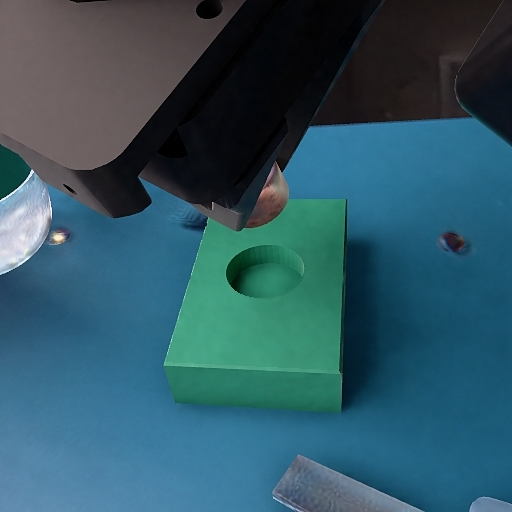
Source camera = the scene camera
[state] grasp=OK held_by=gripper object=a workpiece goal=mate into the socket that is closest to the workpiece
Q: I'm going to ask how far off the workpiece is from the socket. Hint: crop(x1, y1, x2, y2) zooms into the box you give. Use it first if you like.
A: crop(160, 120, 350, 310)
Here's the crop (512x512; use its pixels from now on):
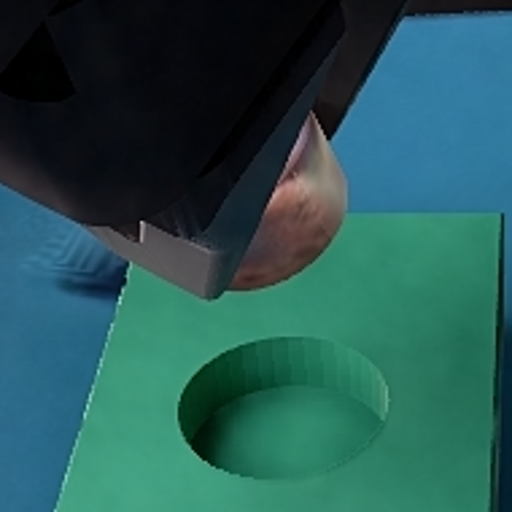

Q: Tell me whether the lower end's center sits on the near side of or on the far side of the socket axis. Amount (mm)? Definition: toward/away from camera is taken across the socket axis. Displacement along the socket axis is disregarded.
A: Far side, 0.4 mm

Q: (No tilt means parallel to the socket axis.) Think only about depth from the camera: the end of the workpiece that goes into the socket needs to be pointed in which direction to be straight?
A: Toward the camera

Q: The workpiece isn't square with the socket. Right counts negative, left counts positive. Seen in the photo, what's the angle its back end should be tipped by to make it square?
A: -15°

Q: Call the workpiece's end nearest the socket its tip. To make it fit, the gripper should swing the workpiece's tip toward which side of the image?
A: Left
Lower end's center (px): (260, 214)
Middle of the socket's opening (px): (282, 403)
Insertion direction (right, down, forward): [0.10, 0.74, 0.66]
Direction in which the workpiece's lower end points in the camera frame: [0.32, 0.51, 0.80]
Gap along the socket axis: 30.4 mm
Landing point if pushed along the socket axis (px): (282, 401)
